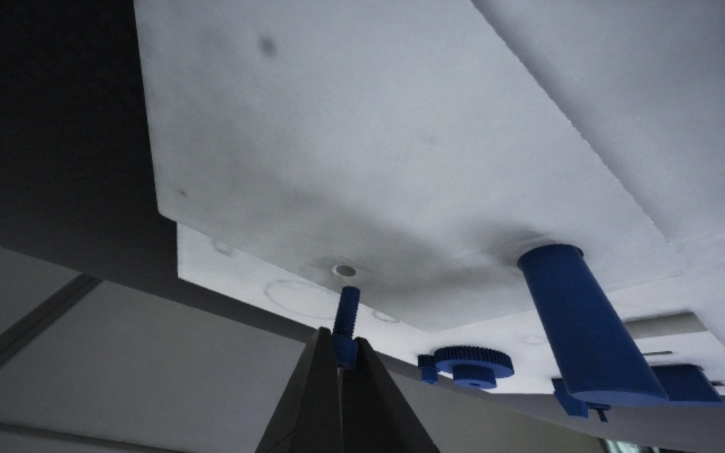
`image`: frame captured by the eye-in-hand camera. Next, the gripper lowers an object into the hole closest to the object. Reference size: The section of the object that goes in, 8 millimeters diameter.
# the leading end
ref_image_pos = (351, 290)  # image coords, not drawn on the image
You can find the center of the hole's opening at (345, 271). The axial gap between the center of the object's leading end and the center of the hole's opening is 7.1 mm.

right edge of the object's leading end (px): (360, 292)
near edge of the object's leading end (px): (352, 286)
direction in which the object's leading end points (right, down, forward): [0.15, -0.73, 0.67]
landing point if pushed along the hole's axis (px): (354, 276)
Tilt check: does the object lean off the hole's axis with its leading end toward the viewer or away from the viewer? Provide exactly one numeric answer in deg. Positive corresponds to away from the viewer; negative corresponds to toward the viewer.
0
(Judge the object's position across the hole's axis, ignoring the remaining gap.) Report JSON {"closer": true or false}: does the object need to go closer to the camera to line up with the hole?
{"closer": true}
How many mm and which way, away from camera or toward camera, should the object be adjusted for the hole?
2.4 mm toward the camera.
